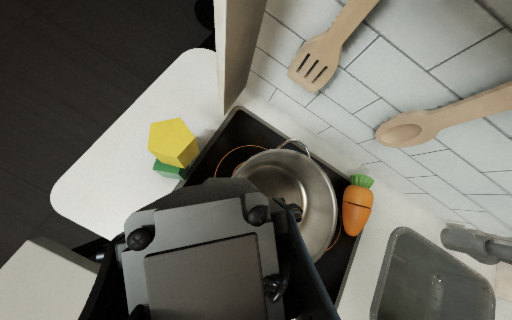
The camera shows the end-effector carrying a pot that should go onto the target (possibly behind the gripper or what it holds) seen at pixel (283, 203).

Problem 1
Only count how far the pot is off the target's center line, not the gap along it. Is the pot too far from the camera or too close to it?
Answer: Too close to the camera, by 27.1 mm.
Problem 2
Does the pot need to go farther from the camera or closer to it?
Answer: Farther from the camera, by 27.1 mm.
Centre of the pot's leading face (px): (269, 202)
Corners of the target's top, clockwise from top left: (239, 107), (370, 195), (332, 311), (161, 215)
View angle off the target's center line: 23°
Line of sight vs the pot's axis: 18°
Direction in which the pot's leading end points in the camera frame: [-0.20, 0.15, 0.97]
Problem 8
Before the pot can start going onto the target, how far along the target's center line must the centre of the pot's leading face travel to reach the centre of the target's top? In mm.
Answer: Hard to tell at this size: probably 1 to 26 mm. A closer look would settle it.
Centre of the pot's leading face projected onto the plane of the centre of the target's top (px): (265, 201)
